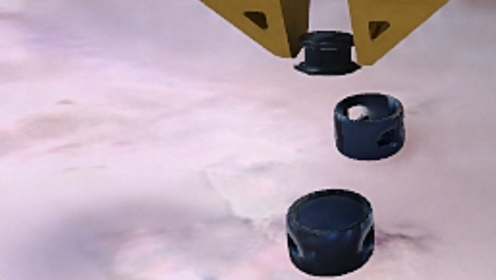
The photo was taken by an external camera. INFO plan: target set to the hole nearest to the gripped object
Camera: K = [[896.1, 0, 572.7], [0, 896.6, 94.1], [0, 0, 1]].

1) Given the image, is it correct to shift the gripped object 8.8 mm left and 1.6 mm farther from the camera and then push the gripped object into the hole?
No. That move goes the wrong way. Swing the gripped object's upper end 3 degrees left and 11 degrees closer to the camera, pivoting on its bottom. Shift the gripped object 8.8 mm right and 1.6 mm farther from the camera. Then slide it straight in.
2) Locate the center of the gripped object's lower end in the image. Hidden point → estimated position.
(328, 69)
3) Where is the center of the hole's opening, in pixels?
(369, 107)
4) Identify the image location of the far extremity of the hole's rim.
(367, 94)
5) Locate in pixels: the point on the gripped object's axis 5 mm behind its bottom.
(328, 47)
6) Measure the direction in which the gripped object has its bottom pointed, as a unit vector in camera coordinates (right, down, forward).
[-0.07, 0.96, 0.26]
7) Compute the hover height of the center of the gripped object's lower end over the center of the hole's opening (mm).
11.1 mm
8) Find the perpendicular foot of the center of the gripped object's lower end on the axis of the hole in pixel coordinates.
(367, 64)
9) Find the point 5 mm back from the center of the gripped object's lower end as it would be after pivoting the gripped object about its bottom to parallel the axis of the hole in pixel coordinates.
(327, 49)
